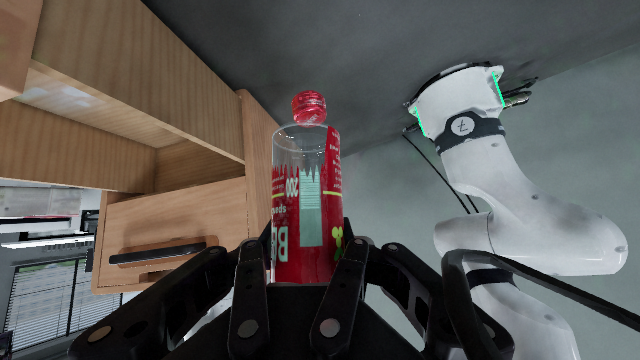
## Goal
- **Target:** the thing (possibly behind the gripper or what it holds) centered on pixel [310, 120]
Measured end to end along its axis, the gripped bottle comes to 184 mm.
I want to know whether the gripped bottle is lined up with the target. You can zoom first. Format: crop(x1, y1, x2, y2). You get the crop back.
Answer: crop(230, 80, 400, 250)
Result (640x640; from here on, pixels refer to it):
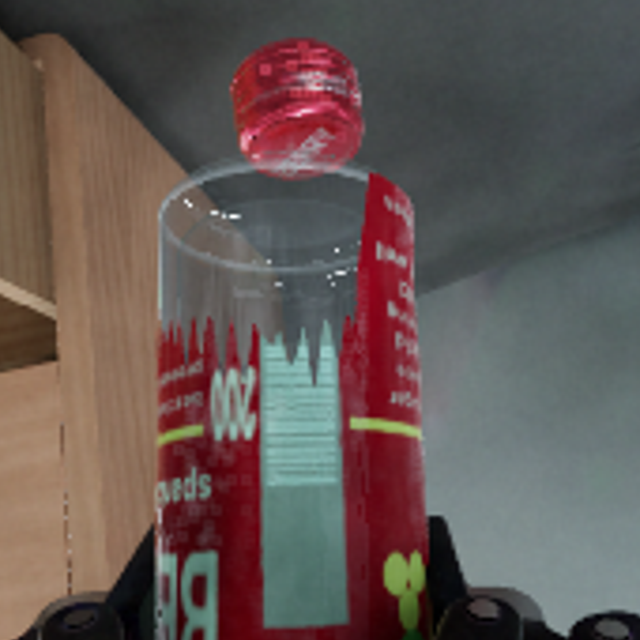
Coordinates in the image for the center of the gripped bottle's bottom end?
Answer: (286, 206)
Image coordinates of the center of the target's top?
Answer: (304, 153)
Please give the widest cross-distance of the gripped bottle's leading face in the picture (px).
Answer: 233 px
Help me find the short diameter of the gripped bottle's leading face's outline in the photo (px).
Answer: 107 px
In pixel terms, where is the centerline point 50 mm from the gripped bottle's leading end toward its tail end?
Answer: (290, 434)
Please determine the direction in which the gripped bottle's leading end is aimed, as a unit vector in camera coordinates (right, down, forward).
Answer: [-0.03, -0.97, 0.23]
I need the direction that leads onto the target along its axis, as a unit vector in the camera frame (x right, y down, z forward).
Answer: [-0.14, -0.96, 0.22]
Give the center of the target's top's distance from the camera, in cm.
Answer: 16.6 cm
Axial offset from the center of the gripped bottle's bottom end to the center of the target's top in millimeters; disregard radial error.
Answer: 11.1 mm
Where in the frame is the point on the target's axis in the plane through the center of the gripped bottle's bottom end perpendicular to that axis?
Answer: (311, 199)
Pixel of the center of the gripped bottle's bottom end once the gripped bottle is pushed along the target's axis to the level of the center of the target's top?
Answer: (279, 161)
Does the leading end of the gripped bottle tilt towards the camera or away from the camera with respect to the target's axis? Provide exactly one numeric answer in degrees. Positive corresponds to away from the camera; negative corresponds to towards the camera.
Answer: 0.3
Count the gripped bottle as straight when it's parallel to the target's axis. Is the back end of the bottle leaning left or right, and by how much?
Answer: Left, 6.4°
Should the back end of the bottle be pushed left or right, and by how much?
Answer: Right, 6.4°
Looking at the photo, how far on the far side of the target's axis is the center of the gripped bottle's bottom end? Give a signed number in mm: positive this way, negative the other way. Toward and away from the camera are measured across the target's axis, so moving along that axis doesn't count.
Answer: 1.6
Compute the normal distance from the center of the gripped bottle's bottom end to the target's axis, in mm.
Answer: 5.8 mm
